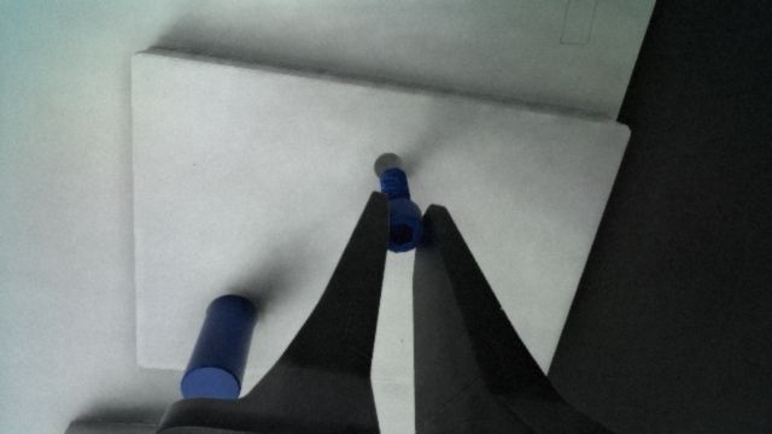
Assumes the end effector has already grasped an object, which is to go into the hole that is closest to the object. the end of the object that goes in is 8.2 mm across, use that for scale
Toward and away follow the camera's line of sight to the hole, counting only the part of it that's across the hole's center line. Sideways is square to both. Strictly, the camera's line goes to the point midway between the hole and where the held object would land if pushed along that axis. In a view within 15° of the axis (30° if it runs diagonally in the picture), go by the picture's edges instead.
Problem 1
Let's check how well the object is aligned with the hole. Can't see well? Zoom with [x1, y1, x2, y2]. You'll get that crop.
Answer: [330, 110, 460, 240]
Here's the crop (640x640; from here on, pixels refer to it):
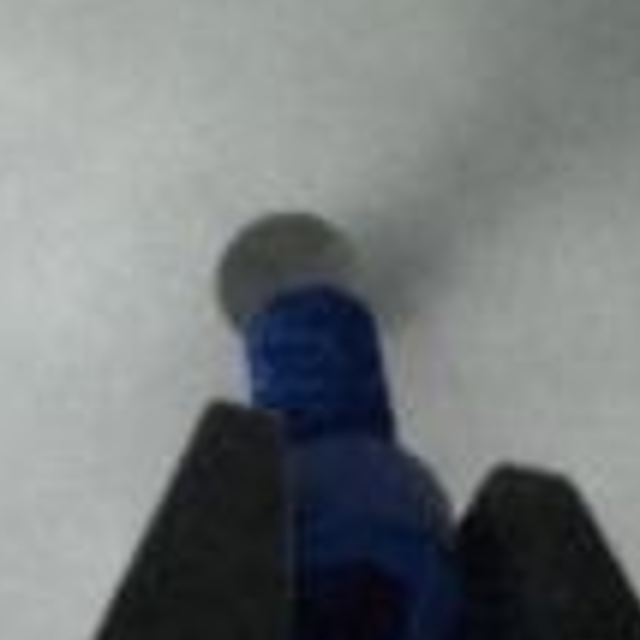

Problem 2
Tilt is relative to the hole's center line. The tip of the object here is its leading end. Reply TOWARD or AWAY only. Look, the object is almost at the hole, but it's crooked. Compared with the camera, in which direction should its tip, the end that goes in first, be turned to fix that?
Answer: AWAY

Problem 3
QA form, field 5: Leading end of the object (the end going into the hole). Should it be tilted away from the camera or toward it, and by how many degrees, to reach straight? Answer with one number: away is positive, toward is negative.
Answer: 10°

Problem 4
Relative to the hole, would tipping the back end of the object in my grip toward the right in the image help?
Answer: Yes

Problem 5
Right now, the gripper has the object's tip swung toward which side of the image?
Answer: Right

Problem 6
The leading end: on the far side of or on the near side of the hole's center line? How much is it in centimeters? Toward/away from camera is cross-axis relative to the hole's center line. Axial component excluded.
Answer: far side, 0.31 cm

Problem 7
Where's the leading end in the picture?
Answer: (310, 337)

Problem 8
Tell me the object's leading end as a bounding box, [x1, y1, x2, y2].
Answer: [244, 280, 376, 393]

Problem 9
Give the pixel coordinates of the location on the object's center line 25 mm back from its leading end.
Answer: (344, 573)

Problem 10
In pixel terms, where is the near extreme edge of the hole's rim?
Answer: (264, 218)

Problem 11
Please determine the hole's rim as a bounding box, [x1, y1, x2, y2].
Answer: [218, 213, 361, 350]

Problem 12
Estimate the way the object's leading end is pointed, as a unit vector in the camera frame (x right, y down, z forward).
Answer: [-0.06, -0.57, 0.82]

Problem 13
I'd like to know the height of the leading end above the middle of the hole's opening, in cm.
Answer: 0.20 cm

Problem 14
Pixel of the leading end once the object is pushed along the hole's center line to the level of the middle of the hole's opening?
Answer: (306, 327)
